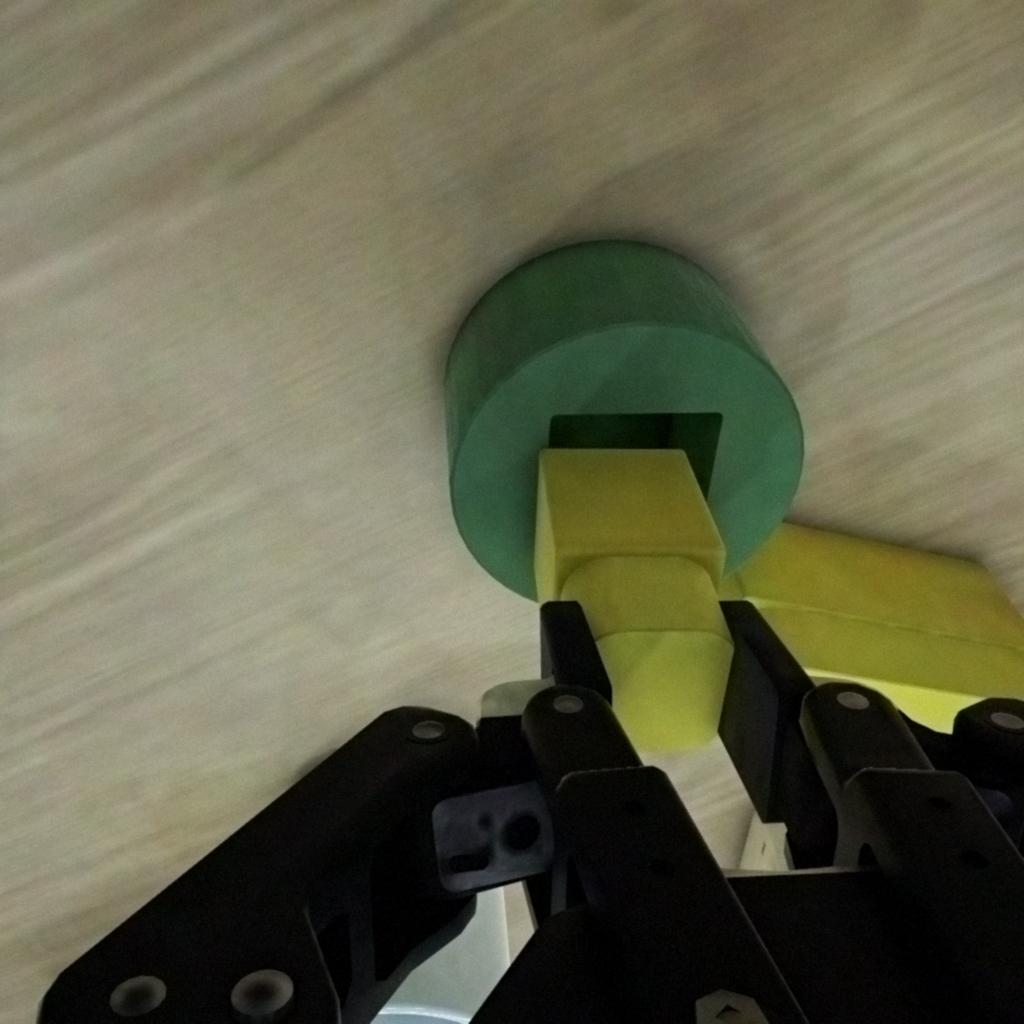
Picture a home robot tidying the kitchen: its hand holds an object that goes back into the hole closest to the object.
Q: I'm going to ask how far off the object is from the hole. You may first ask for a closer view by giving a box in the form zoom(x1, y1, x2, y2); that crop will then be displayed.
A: zoom(430, 190, 950, 710)
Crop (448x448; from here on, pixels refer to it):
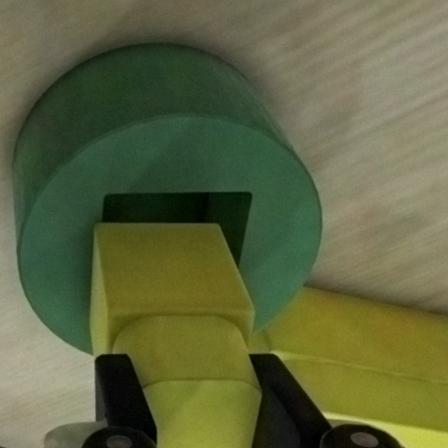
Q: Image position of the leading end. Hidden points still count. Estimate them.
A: [152, 276]
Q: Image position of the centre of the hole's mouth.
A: [171, 254]
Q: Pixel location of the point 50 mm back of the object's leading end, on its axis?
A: [185, 405]
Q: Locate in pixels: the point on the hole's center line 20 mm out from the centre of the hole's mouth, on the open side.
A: [186, 303]
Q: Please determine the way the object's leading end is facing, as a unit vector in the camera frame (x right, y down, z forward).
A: [-0.05, -0.53, 0.84]
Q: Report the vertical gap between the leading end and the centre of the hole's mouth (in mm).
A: 3 mm
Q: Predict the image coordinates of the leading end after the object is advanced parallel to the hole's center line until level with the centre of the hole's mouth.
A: [150, 269]
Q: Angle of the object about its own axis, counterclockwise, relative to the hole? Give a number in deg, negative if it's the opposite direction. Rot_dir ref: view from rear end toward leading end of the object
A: 0
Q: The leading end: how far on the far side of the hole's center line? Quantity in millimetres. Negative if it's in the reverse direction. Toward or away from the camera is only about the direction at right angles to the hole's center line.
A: +3
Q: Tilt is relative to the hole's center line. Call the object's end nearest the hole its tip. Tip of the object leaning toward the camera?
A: No
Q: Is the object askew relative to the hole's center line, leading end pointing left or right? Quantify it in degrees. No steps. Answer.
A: Right, 1°
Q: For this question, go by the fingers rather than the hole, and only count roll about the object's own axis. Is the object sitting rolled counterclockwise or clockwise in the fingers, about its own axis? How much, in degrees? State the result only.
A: 0°
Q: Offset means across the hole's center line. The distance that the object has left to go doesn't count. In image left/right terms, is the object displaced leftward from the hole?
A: Yes
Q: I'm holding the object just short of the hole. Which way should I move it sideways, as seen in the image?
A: Right.
